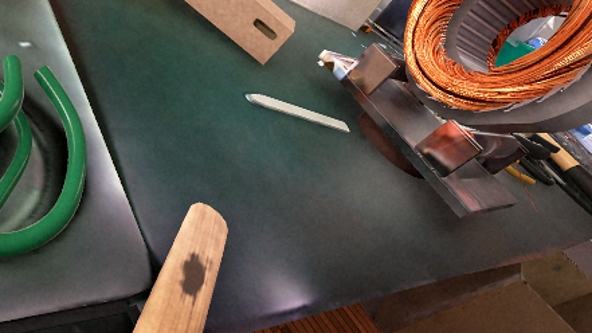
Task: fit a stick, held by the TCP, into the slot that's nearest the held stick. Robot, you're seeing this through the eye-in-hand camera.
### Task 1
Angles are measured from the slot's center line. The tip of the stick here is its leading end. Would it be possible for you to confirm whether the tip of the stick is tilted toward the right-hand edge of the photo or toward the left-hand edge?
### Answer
It is tilted toward the right-hand edge.
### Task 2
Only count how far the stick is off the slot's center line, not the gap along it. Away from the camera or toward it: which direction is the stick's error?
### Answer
Away from the camera.
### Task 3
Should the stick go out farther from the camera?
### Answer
No
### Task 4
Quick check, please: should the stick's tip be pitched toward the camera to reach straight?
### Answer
No
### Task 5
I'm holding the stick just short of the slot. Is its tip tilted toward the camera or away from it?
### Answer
Toward the camera.
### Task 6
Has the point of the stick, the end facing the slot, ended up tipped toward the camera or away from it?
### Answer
Toward the camera
